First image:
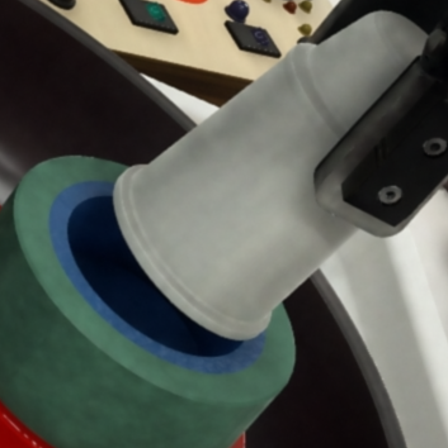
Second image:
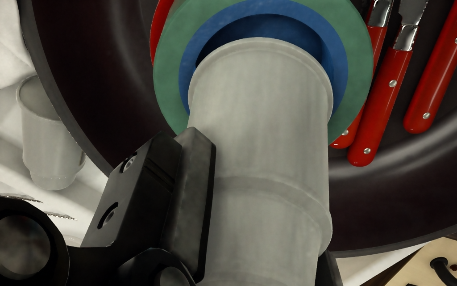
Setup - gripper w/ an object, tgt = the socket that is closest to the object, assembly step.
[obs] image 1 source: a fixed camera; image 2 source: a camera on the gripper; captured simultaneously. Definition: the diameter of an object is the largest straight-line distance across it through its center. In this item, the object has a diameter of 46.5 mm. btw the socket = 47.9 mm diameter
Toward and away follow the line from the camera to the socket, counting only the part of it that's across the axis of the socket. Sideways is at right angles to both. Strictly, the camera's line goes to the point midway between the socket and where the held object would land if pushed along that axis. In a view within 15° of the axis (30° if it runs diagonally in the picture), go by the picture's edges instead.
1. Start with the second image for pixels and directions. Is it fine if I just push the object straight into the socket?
Not yet. Swing the object's rear end 9° right and 6° toward the camera, pivoting on its leading end. Shift the object 2.2 mm right and 1.9 mm toward the camera. Then slide it straight in.

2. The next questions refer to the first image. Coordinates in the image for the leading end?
(189, 254)

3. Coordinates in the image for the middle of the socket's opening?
(159, 274)

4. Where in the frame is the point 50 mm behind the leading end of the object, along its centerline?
(352, 116)

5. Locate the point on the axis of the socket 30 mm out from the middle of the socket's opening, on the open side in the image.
(234, 181)

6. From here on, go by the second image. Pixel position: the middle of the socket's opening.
(263, 84)

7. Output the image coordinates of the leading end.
(259, 101)

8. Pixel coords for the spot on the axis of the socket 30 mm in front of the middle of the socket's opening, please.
(272, 133)

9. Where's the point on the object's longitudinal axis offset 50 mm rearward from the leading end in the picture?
(247, 228)

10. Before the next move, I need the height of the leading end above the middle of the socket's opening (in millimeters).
7.8 mm

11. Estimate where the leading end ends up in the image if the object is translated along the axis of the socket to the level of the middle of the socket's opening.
(257, 90)

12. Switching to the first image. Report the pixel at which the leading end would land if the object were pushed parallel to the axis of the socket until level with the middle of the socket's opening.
(170, 278)

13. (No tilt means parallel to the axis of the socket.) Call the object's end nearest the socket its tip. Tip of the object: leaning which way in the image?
Left
